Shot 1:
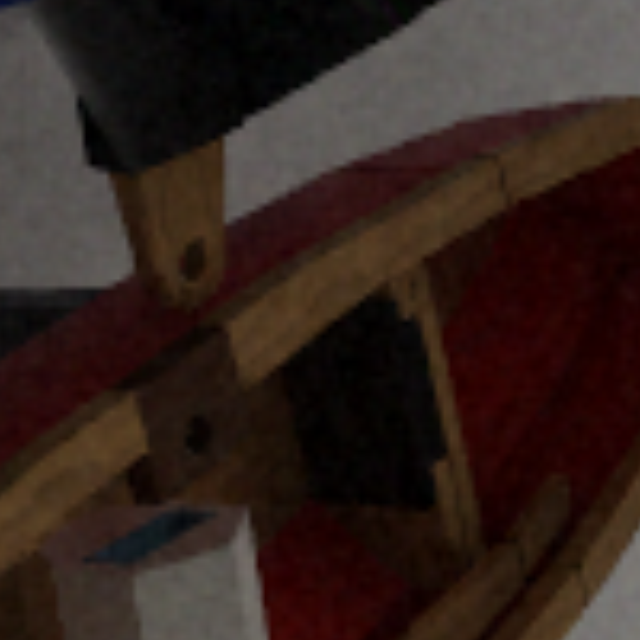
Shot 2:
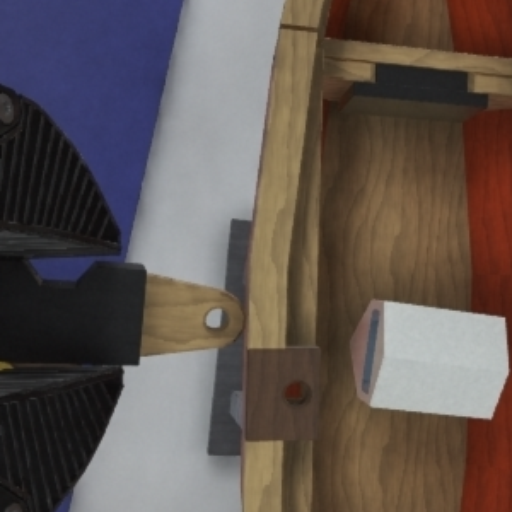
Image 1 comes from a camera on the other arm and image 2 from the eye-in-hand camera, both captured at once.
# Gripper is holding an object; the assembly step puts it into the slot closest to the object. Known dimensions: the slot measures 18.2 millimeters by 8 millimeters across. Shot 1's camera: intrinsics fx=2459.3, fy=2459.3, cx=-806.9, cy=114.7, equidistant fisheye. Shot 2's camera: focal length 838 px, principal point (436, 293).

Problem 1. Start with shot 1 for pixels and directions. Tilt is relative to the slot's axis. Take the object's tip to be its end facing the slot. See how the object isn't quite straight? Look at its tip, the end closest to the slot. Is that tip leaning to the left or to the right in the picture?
Left

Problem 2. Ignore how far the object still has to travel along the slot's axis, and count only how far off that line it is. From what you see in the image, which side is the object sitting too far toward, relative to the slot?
The right

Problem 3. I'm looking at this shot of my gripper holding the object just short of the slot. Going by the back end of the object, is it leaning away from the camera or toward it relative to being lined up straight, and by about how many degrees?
Toward the camera, 8°

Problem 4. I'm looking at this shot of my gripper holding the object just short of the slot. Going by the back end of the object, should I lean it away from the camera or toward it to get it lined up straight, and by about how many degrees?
Away from the camera, 8°

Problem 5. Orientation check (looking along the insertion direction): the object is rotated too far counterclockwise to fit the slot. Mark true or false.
False

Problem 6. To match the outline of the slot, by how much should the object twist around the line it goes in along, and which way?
Anticlockwise, 9°.

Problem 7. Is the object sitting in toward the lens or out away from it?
in

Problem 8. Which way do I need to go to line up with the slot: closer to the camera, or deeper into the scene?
Deeper into the scene.

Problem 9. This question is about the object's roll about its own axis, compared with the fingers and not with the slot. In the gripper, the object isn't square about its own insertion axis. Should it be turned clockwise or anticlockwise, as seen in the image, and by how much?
anticlockwise, 12°

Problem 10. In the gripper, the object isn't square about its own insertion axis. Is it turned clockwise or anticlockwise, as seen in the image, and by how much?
clockwise, 12°

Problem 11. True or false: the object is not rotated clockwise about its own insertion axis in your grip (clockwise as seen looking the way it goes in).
False
